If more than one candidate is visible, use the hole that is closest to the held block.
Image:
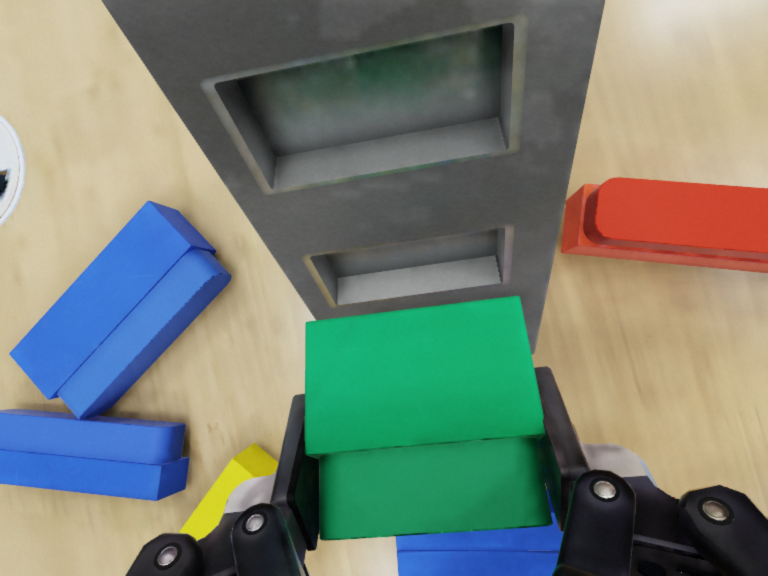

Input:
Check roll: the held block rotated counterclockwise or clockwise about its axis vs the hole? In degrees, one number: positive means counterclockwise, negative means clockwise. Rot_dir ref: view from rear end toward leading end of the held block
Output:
-0.6

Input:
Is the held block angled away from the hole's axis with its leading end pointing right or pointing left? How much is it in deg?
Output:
Left, 0.3°

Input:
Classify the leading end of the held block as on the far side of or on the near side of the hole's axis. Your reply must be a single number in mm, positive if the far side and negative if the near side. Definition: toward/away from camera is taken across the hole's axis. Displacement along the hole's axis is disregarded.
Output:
-12.3

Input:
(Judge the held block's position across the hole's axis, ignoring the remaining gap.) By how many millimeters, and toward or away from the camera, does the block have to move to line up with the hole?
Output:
12.3 mm away from the camera.

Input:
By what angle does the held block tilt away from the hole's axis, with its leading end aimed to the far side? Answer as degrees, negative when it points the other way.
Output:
-6.4

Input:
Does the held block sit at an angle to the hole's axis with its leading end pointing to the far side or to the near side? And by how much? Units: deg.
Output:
Near side, 6.4°

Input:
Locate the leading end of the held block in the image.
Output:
(415, 326)

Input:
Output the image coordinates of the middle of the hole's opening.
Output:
(411, 270)

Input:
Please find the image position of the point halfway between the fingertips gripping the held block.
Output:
(423, 395)

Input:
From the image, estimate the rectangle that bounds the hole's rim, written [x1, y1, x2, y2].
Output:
[309, 226, 505, 305]

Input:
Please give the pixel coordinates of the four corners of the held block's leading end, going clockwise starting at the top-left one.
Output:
(304, 321), (520, 294), (512, 331), (331, 352)

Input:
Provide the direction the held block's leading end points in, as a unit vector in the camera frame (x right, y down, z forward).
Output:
[-0.06, -0.90, 0.42]

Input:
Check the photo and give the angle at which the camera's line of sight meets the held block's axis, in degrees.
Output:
69.8°

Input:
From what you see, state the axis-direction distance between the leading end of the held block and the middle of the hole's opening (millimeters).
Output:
29.5 mm
